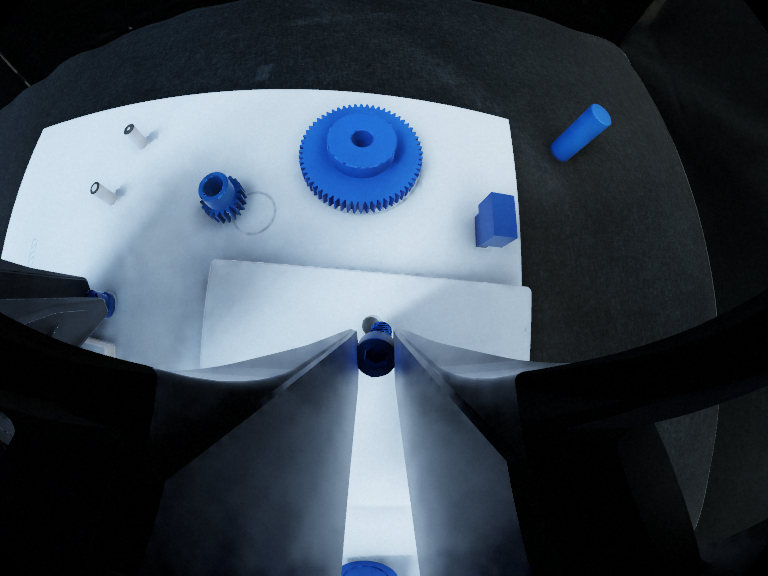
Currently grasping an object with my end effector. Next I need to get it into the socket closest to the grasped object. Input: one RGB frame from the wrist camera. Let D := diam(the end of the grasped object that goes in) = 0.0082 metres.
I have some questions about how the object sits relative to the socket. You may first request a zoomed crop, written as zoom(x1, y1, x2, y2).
zoom(350, 270, 450, 370)
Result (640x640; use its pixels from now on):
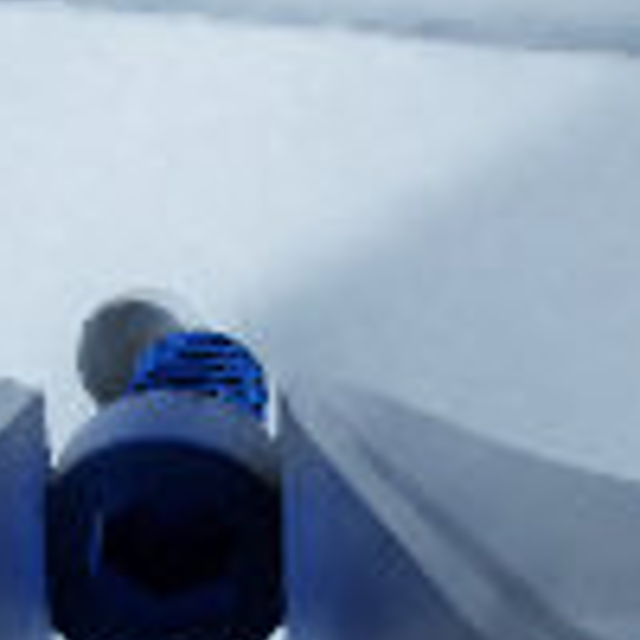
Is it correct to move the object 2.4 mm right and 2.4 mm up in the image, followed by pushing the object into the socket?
No. That move goes the wrong way. Tilt the object's tail end 9 degrees right and 18 degrees up in the image, pivoting on its leading end. Move the object 2.4 mm left and 2.4 mm up in the image. Then slide it straight in.
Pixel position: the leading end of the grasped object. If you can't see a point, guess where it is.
x=199, y=392
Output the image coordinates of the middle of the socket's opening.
x=147, y=357
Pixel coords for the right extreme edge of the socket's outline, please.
x=217, y=358
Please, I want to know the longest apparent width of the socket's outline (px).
139
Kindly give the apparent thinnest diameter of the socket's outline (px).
135
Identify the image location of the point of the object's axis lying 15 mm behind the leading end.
x=181, y=474
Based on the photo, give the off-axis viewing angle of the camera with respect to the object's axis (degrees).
17
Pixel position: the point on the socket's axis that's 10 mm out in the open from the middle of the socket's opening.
x=160, y=353
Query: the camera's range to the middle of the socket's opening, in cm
13.2 cm
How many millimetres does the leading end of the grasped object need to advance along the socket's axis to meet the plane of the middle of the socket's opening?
Unclear from nearly end-on: probably 8 to 22 mm. A look from the side would help.
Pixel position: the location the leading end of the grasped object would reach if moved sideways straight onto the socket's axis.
x=160, y=353
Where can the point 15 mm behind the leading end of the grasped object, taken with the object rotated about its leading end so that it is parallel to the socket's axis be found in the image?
x=228, y=388
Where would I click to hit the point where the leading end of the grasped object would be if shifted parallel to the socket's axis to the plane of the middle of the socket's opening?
x=184, y=394
